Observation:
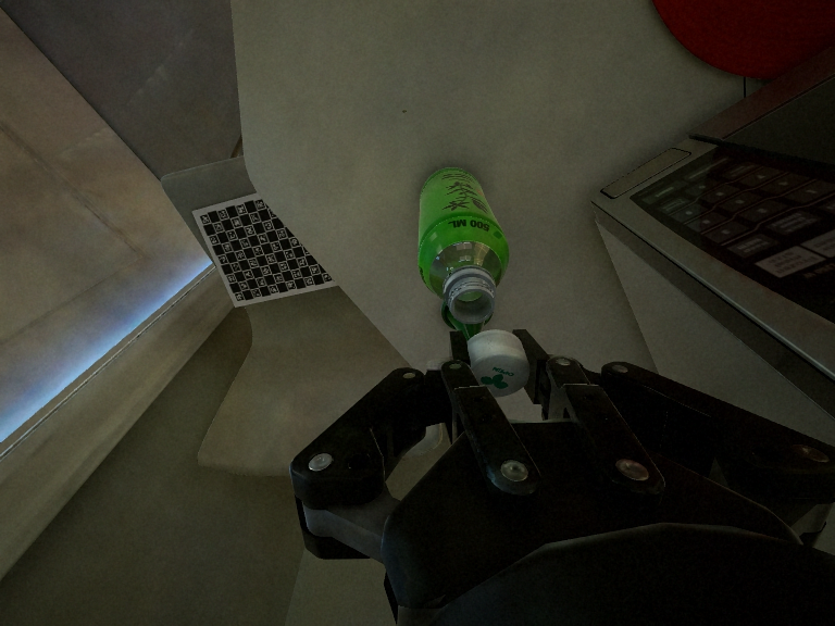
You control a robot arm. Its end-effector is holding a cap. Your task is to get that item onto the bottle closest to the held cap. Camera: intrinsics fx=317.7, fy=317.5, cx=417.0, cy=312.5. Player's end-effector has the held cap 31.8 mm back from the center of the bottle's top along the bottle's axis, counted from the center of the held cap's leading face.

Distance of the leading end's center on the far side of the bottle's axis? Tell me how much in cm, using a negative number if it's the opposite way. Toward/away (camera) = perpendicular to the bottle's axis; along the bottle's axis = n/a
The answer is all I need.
0.6
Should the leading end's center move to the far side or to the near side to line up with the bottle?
Near side
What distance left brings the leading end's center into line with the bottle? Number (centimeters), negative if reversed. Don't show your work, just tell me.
0.5
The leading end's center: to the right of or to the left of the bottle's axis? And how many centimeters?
Right, 0.5 cm
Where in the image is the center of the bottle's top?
(472, 307)
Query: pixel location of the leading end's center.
(491, 351)
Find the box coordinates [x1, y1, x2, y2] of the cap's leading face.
[461, 328, 522, 372]
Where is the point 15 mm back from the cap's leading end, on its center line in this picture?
(497, 374)
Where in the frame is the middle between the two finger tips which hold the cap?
(486, 347)
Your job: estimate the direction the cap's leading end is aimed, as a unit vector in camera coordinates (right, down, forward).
[0.02, -0.59, 0.81]
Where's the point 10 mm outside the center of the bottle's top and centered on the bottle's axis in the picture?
(474, 317)
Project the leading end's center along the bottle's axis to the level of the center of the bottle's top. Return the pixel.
(482, 313)
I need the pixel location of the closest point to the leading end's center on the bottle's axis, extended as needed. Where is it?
(480, 344)
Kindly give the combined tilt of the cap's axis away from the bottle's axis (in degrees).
0.3°
